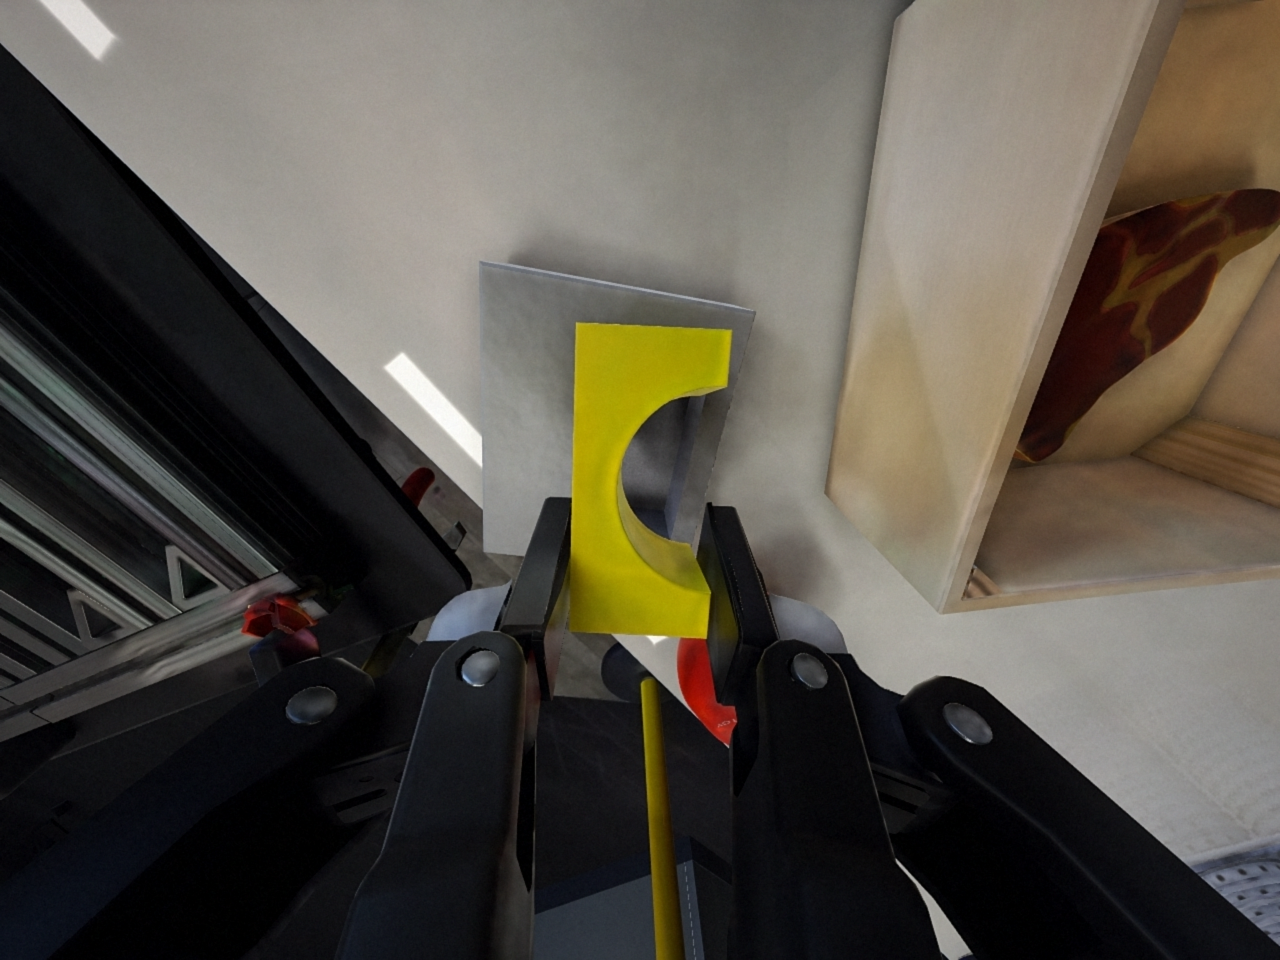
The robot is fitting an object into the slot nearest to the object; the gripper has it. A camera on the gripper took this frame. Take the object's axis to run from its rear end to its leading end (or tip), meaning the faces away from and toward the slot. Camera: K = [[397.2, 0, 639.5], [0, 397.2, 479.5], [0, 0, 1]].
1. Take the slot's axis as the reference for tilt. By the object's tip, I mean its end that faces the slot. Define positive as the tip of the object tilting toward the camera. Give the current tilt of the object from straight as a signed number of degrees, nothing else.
-18.6
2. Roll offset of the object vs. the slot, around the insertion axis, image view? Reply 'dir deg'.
ccw 6.0
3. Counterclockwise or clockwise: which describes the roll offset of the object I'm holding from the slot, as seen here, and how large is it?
Counterclockwise, 6.0°.
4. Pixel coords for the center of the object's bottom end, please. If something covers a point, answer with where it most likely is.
[642, 469]
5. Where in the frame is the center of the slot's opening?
[642, 452]
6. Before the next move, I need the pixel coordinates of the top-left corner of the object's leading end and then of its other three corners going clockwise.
[593, 351], [702, 357], [686, 576], [587, 572]
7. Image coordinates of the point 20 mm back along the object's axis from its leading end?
[643, 480]
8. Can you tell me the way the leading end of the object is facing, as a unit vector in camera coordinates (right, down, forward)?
[-0.01, -0.16, 0.99]
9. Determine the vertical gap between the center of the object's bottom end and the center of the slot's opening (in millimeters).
11.0
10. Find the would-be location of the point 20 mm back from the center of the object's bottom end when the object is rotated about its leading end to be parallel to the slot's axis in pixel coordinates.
[646, 507]
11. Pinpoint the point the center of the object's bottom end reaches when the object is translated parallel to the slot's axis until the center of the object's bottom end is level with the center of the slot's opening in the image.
[640, 453]
